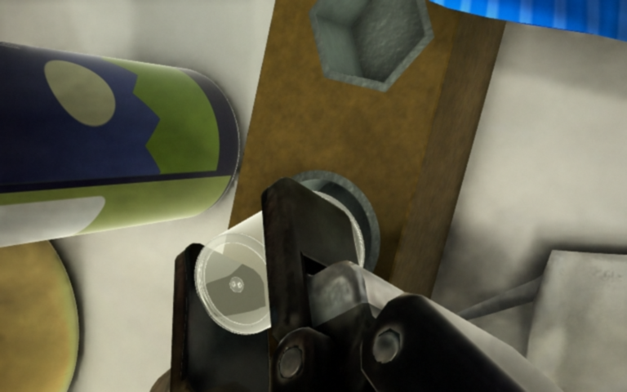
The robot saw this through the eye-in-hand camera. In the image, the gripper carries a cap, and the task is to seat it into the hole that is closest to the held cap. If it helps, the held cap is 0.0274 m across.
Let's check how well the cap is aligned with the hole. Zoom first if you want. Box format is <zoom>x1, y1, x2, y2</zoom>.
<zoom>190, 140, 400, 350</zoom>
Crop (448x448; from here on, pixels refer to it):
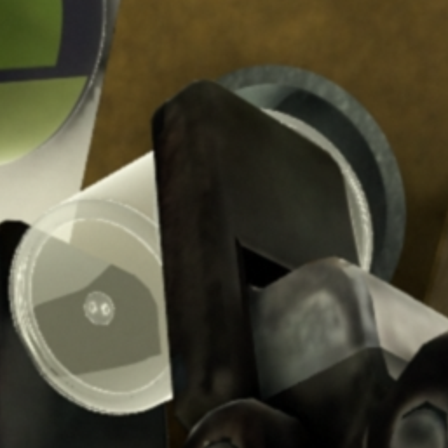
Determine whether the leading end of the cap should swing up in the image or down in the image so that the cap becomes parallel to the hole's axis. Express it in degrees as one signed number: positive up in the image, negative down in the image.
-6
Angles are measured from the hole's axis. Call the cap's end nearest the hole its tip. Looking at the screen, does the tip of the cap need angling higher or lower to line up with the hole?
Lower
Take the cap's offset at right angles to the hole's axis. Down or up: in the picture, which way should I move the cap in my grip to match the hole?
up
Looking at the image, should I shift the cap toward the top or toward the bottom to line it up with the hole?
Shift it toward the top of the image.
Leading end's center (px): x=261, y=227
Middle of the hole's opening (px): x=273, y=206
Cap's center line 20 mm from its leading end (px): x=169, y=273
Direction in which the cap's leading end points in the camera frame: [0.46, -0.16, 0.87]
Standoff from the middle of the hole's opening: 4.7 mm
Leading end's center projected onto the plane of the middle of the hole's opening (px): x=280, y=221
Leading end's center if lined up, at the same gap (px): x=254, y=211
